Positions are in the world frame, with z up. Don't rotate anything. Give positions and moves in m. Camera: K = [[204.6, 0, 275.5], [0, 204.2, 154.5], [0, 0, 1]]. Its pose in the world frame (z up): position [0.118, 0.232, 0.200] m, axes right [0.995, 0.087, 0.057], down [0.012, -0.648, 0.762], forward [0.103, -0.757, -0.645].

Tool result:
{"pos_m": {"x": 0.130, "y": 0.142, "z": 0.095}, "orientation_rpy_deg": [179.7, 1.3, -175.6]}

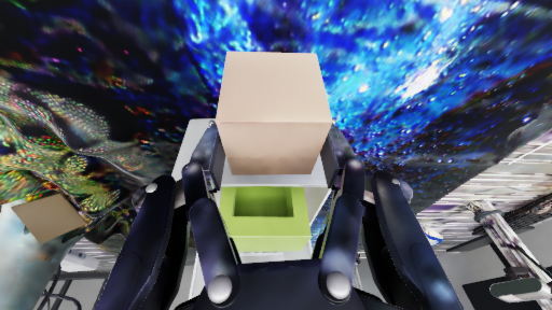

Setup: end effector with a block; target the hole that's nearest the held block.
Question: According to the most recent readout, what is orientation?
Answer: [179.7, 1.3, -175.6]
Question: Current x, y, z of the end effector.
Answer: {"x": 0.130, "y": 0.142, "z": 0.095}
